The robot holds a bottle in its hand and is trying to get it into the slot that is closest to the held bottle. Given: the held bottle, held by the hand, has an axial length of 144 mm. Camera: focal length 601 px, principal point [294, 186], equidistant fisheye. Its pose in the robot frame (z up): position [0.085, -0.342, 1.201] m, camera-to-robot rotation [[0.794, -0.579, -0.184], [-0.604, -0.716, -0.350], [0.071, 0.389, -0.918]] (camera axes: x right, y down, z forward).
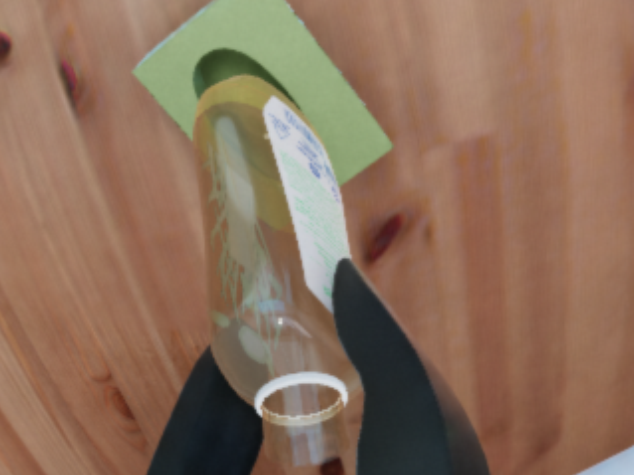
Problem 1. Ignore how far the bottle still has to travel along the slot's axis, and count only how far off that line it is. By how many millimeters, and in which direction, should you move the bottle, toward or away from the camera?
2 mm away from the camera
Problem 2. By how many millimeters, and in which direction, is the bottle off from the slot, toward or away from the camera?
2 mm toward the camera
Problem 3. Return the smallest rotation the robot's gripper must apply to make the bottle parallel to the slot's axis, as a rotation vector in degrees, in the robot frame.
[-14, 8, 0]
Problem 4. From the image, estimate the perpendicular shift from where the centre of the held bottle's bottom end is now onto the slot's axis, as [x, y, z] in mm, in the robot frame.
[-4.2, 0.6, 0.0]
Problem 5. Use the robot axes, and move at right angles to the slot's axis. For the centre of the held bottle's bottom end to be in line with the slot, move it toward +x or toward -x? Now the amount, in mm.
4 mm -x
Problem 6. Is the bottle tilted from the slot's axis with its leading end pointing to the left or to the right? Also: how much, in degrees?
1 degree left
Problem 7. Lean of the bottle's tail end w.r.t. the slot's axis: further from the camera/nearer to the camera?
Further
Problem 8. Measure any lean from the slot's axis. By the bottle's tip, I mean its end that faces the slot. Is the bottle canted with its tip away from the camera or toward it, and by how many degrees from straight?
Tip toward the camera, 16°
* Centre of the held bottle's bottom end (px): [266, 133]
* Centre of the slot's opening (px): [257, 117]
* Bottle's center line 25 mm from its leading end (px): [270, 168]
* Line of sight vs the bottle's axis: 34 degrees
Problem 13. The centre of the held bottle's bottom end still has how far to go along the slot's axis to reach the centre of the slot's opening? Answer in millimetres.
Can't tell exactly at this size: roughly 5 to 35 mm. A closer look would help.
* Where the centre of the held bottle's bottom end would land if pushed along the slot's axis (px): [264, 113]
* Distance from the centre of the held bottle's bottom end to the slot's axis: 4 mm
